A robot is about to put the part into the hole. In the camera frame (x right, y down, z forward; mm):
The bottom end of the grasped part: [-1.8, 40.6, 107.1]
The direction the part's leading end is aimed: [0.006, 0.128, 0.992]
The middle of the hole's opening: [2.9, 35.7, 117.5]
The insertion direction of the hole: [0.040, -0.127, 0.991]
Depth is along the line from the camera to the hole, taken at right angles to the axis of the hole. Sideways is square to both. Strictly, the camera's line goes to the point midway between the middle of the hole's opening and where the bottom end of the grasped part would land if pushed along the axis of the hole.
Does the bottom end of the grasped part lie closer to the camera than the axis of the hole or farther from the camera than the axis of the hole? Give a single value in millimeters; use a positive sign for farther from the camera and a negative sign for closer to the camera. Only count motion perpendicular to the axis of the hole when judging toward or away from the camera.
4

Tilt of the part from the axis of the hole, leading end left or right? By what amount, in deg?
0.8 degrees left

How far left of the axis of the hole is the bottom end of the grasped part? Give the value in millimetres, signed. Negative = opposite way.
4

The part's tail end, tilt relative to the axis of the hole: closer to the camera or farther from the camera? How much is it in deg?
14.7 degrees closer
